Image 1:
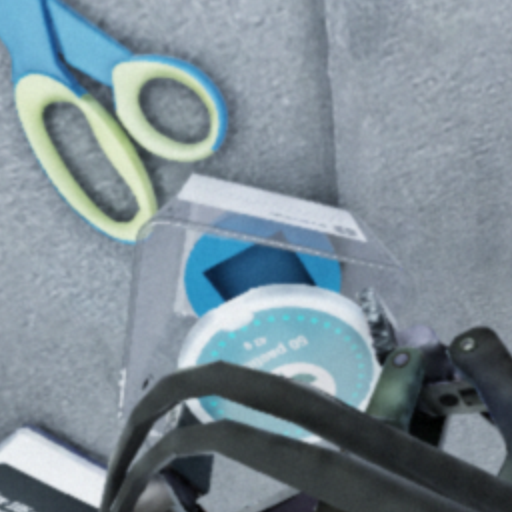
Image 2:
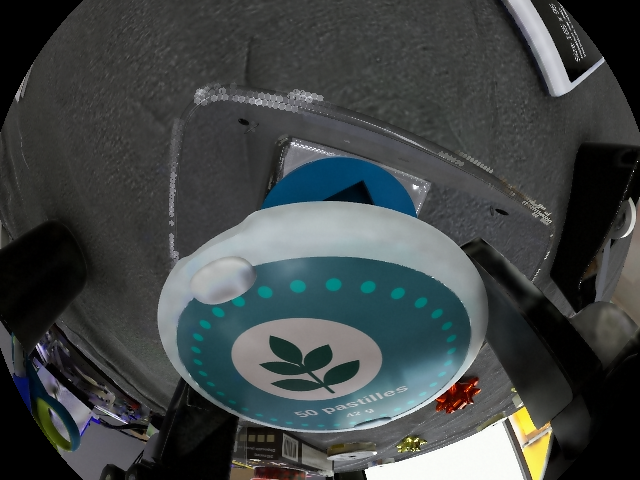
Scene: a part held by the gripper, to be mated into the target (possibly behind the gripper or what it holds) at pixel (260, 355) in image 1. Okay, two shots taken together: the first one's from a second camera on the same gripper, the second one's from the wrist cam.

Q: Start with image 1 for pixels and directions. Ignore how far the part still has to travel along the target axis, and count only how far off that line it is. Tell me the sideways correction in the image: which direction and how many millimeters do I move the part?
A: Left, 9.5 mm
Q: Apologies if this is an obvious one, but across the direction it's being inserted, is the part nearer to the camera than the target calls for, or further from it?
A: further
